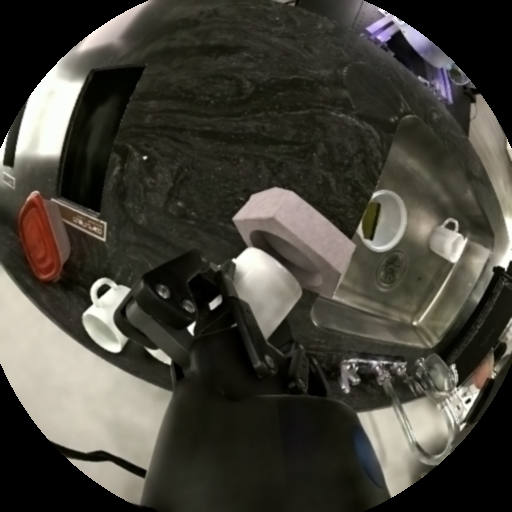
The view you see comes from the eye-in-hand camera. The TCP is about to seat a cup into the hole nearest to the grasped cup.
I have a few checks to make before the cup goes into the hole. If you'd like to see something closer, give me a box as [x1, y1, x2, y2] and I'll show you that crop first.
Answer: [220, 180, 360, 320]
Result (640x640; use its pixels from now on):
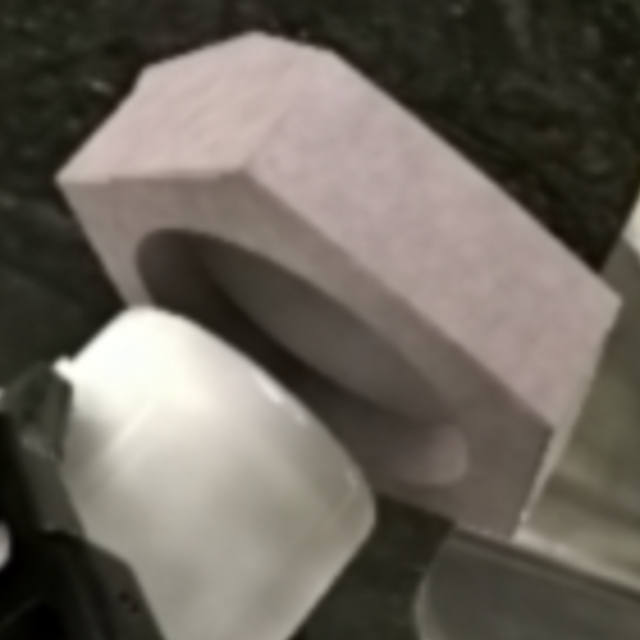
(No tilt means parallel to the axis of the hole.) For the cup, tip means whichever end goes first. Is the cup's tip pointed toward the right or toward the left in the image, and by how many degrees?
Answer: Toward the right, 4.5°
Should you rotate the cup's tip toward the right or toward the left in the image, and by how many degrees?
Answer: Toward the left, 4.5°
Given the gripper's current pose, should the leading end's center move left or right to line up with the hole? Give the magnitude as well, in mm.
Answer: right, 1.2 mm
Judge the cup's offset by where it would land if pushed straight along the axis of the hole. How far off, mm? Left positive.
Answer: 1.2 mm
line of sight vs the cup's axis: 74.8 degrees
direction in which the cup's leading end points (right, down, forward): [0.66, -0.71, 0.26]
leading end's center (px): (248, 419)
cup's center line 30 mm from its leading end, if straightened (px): (159, 538)
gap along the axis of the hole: 5.6 mm
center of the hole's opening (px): (293, 367)
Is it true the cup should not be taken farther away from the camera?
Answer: Yes
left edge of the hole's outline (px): (134, 253)
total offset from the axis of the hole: 26.6 mm
